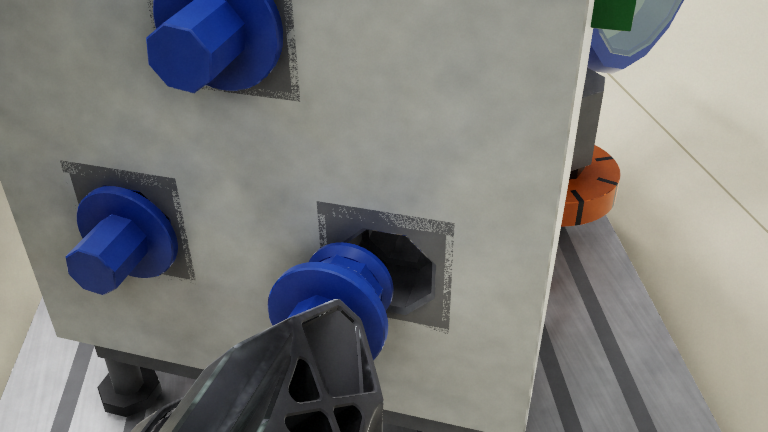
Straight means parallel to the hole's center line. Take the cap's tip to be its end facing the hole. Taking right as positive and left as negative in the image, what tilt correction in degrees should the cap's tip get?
-3.5°
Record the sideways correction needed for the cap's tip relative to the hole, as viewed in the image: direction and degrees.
Left, 3.5°
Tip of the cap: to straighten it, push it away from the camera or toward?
Toward
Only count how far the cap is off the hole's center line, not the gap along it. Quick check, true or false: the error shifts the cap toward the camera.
False
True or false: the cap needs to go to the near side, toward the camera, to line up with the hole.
True
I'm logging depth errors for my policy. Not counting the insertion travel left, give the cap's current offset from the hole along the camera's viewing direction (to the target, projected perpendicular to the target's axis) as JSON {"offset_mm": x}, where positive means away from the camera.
{"offset_mm": 2.3}
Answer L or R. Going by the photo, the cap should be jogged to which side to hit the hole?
R
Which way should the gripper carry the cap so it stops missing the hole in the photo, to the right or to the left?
It should carry it to the right.
